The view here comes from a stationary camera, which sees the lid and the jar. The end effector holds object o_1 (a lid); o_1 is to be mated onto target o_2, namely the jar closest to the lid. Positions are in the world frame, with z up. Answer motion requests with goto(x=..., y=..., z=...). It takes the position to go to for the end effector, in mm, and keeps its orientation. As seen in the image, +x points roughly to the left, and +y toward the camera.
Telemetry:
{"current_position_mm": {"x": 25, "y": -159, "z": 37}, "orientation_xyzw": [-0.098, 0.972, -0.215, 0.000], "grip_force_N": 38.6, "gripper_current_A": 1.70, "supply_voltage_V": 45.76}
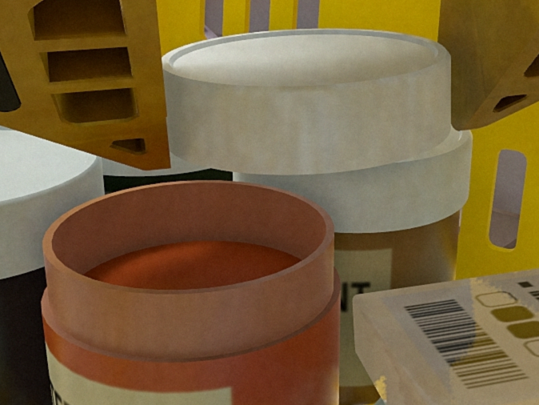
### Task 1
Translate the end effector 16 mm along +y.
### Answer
goto(x=25, y=-143, z=37)

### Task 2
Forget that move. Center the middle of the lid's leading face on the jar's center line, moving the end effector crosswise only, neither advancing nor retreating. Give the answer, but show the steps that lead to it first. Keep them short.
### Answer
Now at {"x": 25, "y": -159, "z": 37}
Move by {"x": 21, "y": 20, "z": 0}
x: 25 + 21 = 46
y: -159 + 20 = -139
z: 37 + 0 = 37
So: goto(x=46, y=-139, z=37)
